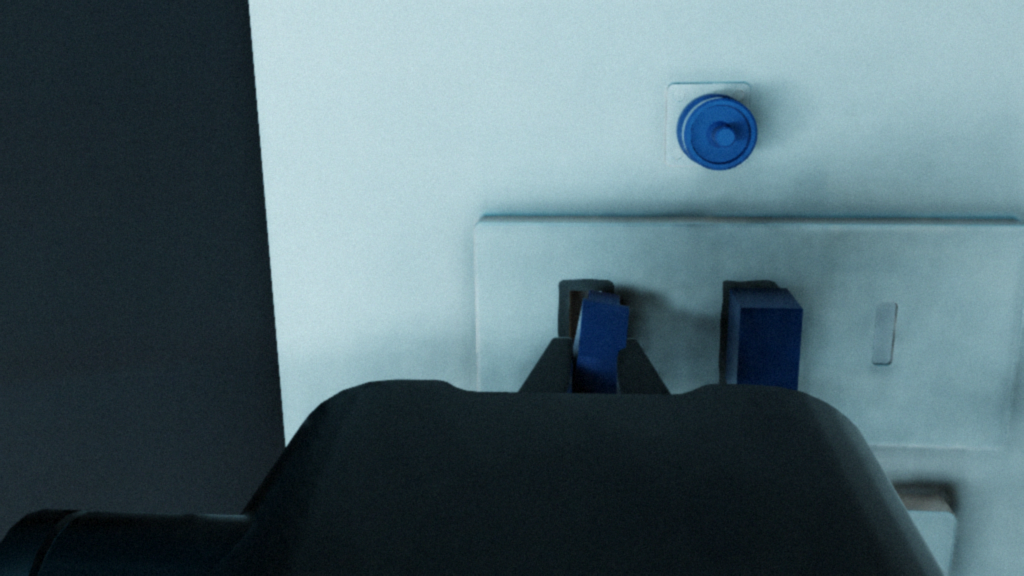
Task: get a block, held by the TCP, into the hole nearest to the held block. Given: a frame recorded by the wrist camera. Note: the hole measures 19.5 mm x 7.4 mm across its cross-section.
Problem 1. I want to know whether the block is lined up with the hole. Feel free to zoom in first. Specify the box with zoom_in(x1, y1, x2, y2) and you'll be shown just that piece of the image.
zoom_in(500, 240, 680, 420)
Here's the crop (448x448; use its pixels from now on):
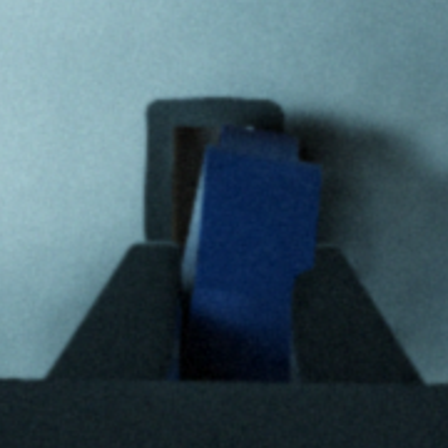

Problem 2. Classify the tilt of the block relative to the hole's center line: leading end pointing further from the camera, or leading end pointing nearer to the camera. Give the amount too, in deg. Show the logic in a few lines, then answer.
Leading end at (239, 225)
20 mm back along its center line: (239, 321)
If it were straight, that would be at (235, 299)
The difference has a component of 22.5 px further from the camera
At about 11.81 px/mm, that's 22.5 / 11.81 = 1.9 mm
Its rear end leans asin(1.9 / 20) = 5° that way, so its leading end points nearer to the camera
Answer: Nearer, 5°

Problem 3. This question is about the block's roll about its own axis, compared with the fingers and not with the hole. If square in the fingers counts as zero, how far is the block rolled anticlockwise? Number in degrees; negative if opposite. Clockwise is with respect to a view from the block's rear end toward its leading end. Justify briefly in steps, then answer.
Across its leading end, its midline runs from (202, 218) to (276, 232)
Square in the fingers, that would run from (202, 225) to (277, 226)
So it's rolled about 11° clockwise
Answer: -11

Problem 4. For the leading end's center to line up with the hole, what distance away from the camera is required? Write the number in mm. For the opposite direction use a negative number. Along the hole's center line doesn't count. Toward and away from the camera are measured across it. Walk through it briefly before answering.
Leading end at (239, 225), hole at (213, 230)
Gap along the axis ≈ 1.4 mm
Pushed straight in, it lands at (240, 221)
Its miss has a component of 11.3 px nearer to the camera
Scale that way ≈ 10.67 px/mm
Offset = 11.3 / 10.67 = 1.1 mm
Answer: 1.1

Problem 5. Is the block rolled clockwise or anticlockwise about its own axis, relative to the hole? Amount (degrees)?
Clockwise, 11°

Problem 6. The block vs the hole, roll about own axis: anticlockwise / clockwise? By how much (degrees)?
Clockwise, 11°

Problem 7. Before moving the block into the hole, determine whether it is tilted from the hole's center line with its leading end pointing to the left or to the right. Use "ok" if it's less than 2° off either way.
ok
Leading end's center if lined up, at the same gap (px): (212, 235)
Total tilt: 6°
